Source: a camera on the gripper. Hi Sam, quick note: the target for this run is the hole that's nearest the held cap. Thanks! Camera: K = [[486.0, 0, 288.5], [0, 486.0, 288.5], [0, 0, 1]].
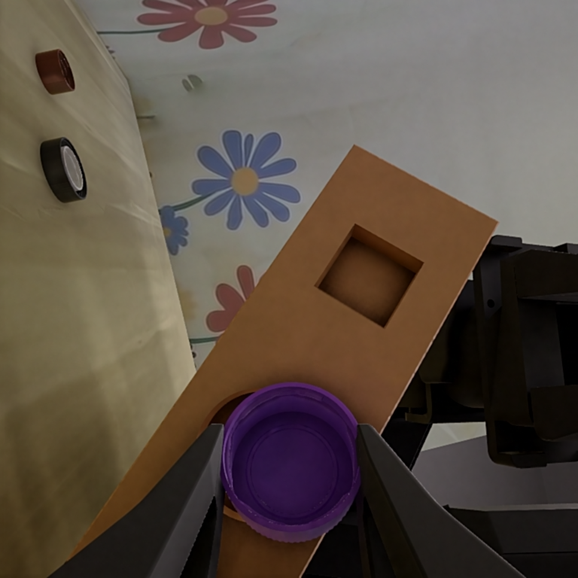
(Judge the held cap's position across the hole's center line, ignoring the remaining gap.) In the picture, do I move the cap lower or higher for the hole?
Move it higher in the picture.
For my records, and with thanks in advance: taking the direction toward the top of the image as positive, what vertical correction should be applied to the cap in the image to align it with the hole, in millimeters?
+3.8 mm
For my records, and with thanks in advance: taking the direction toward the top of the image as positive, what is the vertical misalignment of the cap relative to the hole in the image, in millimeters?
-3.8 mm
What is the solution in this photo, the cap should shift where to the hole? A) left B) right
A
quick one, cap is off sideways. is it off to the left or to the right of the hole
to the right
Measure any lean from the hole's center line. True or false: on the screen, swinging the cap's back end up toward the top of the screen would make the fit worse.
True
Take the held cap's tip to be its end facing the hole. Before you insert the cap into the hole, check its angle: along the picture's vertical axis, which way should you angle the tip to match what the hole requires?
Up
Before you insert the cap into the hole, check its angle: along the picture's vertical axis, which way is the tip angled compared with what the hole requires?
Down
